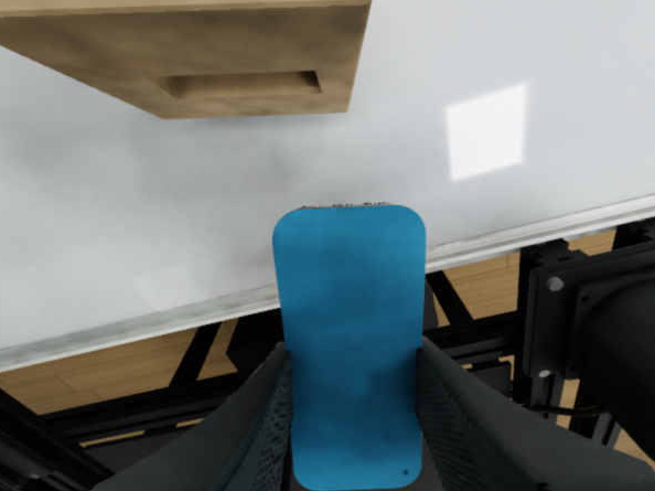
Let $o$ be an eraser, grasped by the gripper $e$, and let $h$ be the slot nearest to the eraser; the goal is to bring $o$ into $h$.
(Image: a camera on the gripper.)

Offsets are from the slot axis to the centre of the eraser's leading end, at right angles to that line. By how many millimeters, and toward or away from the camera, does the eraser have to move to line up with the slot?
15.0 mm away from the camera.
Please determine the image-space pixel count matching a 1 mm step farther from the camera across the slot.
1.2
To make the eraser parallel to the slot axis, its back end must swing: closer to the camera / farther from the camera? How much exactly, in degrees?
Closer, 1°
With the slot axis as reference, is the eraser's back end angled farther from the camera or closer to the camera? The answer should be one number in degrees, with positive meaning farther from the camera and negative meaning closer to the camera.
1
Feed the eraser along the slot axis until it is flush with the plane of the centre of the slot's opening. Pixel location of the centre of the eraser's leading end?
[342, 68]
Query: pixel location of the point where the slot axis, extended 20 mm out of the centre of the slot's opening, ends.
[247, 147]
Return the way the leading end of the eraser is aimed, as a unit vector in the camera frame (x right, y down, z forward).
[-0.04, -0.98, -0.21]
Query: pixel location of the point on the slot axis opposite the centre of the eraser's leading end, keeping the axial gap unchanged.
[252, 206]
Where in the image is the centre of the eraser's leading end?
[346, 203]
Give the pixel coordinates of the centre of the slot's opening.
[241, 86]
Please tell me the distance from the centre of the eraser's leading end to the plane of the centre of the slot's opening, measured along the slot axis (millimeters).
41.0 mm
